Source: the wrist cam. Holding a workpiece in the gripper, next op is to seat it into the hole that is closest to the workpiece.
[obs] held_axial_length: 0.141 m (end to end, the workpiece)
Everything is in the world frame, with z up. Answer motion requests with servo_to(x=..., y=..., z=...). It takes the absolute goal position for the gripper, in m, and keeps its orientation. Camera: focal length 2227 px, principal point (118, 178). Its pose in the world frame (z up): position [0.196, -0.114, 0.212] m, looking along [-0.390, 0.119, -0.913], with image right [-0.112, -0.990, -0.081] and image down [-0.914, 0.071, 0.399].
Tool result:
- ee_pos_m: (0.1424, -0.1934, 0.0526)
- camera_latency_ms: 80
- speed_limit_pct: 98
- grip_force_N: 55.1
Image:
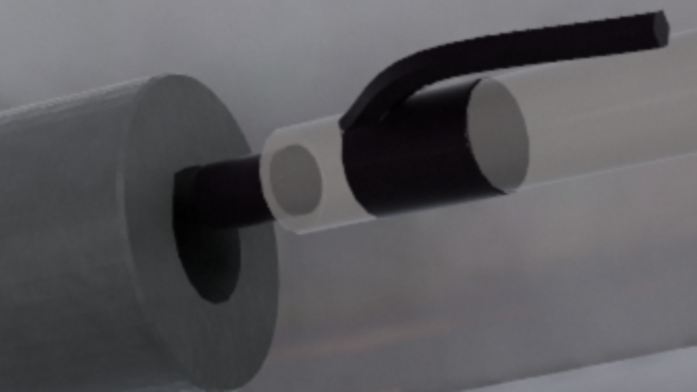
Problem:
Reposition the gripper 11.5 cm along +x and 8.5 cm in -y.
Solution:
servo_to(x=0.2574, y=-0.2784, z=0.0526)
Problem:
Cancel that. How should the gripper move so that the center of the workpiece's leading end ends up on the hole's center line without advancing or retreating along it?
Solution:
servo_to(x=0.1385, y=-0.1950, z=0.0510)
